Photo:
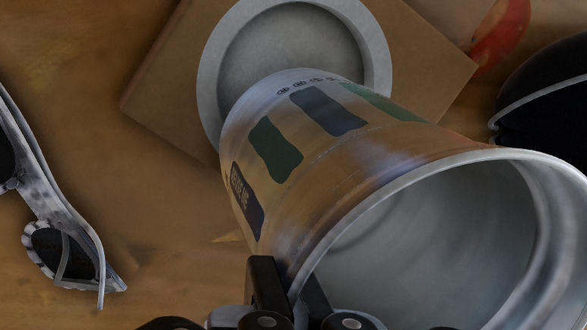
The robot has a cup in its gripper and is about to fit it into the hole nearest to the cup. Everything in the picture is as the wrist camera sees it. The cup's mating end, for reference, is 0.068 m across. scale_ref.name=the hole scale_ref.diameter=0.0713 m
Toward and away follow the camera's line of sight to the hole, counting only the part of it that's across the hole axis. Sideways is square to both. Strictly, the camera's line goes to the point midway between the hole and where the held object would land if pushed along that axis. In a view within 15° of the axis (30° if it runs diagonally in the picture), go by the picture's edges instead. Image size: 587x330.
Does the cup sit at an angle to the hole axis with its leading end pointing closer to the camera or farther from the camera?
Closer

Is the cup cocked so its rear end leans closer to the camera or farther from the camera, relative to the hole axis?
Farther

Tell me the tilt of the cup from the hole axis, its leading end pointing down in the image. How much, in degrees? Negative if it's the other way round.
-8

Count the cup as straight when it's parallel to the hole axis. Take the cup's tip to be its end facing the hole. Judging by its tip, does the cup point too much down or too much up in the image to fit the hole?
up
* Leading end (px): x=291, y=141
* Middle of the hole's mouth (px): x=296, y=88
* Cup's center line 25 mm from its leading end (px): x=312, y=165
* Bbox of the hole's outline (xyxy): [216, 1, 374, 168]
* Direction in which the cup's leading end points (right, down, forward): [-0.23, -0.49, 0.84]
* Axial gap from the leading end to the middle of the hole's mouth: 7.2 mm
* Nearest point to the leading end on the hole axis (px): x=302, y=90
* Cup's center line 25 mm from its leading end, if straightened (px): x=310, y=154
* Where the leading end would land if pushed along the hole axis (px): x=286, y=138
